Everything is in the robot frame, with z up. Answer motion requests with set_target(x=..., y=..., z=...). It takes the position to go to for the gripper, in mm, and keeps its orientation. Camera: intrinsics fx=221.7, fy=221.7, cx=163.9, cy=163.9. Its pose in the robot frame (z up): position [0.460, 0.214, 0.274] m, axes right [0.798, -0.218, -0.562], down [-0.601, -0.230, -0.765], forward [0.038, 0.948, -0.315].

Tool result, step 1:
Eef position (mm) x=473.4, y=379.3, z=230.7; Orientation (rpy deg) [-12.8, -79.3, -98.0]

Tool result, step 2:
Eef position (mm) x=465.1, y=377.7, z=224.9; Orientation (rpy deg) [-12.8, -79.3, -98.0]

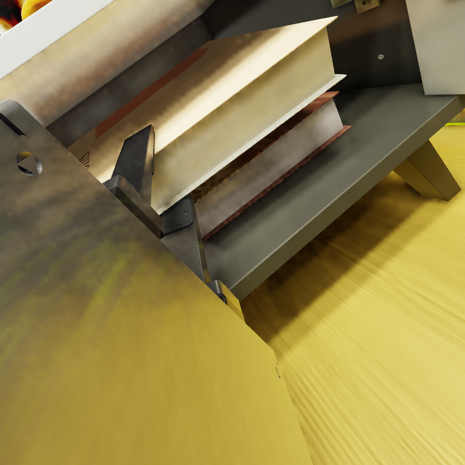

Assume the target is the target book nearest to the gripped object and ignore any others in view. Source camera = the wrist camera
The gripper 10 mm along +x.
set_target(x=475.1, y=377.7, z=224.9)
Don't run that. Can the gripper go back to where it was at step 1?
set_target(x=473.4, y=379.3, z=230.7)
